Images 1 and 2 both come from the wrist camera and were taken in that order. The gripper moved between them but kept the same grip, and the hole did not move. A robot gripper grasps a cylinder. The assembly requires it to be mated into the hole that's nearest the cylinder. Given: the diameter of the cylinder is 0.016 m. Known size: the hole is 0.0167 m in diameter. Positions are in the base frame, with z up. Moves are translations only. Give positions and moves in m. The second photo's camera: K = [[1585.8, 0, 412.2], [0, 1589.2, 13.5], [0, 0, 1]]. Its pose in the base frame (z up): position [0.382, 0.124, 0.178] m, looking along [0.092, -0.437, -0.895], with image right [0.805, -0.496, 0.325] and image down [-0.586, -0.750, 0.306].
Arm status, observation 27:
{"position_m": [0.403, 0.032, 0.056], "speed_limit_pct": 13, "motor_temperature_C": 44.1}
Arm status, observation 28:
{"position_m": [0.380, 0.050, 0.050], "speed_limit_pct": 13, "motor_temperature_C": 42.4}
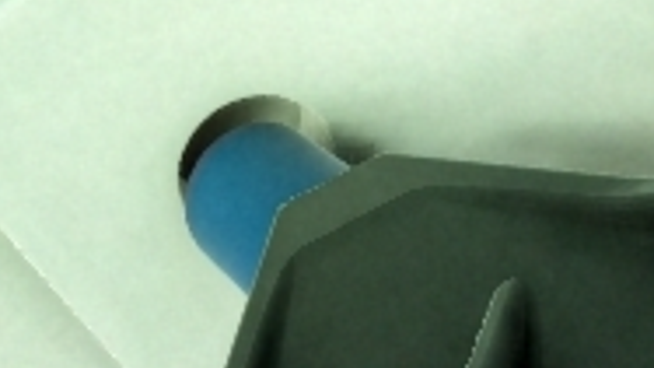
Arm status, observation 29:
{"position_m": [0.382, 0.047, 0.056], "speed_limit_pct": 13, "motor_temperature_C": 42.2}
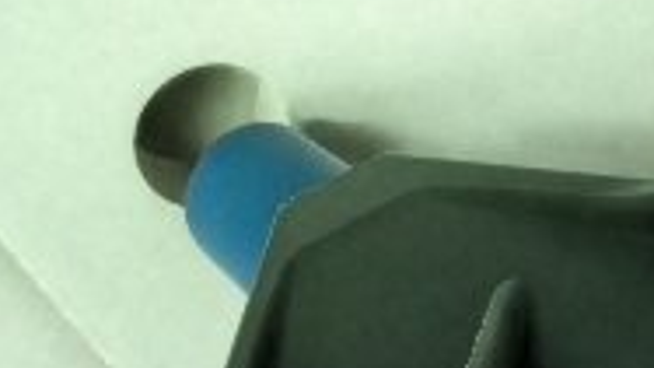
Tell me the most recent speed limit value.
13%
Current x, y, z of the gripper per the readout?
[0.382, 0.047, 0.056]
